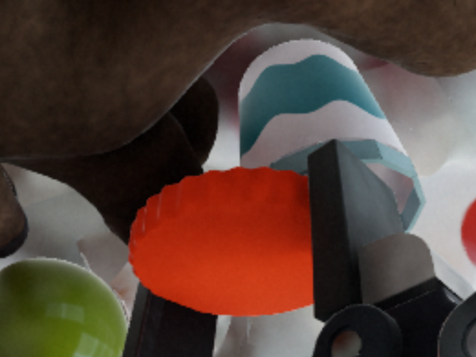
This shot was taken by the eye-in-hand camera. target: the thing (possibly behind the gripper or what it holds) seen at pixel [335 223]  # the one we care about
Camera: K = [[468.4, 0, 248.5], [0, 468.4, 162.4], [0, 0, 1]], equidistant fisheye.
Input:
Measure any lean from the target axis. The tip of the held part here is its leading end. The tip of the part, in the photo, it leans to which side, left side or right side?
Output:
right
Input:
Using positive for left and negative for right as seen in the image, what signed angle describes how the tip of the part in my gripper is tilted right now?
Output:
-4°
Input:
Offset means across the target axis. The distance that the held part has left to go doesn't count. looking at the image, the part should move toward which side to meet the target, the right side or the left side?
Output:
the right side
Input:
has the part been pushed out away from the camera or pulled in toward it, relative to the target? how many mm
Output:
pulled in toward the camera, 6.6 mm
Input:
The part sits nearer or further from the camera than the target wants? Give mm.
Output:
Nearer, 6.6 mm.
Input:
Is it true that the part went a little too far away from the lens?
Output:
No
